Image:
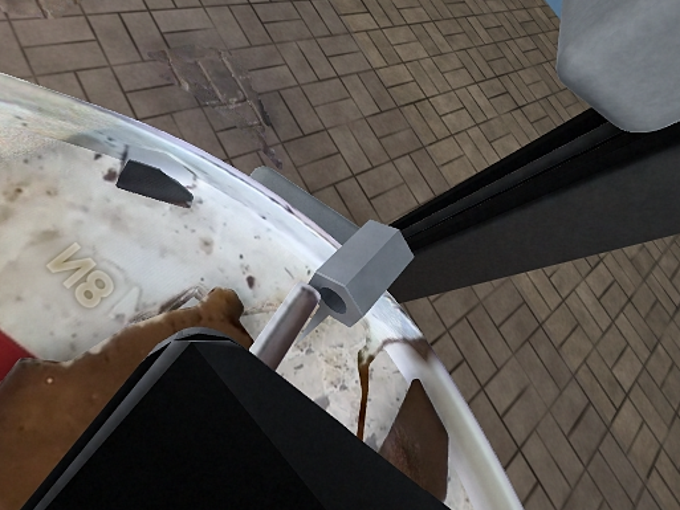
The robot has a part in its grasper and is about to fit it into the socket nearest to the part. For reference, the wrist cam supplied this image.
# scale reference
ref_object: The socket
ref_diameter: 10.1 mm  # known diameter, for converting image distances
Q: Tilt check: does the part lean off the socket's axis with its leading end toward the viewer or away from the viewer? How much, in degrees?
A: 12.0° toward
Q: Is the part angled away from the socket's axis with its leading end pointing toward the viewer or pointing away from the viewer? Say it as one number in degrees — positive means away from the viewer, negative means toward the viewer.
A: -12.0
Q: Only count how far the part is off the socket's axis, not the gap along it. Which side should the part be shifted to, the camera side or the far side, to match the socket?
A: The camera side, 2.5 mm.
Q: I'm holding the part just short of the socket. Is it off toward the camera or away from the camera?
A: It's off away from the camera.
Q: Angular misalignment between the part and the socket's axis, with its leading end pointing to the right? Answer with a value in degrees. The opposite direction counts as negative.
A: -11.0
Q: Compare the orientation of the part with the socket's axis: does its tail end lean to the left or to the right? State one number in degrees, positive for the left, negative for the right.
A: -11.0
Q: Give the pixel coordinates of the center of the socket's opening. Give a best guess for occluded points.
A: (332, 300)
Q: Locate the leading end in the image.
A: (309, 289)
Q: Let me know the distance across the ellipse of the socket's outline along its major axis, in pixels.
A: 35
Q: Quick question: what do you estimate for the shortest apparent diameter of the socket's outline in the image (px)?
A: 15
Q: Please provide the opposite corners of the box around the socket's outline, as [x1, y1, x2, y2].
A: [319, 287, 346, 313]
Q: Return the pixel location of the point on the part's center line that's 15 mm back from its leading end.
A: (281, 331)
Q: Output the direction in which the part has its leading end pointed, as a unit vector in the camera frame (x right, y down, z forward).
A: [0.57, -0.75, 0.35]
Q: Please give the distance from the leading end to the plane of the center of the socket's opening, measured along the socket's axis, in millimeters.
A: 1.5
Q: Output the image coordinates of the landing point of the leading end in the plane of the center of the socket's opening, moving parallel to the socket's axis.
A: (312, 285)
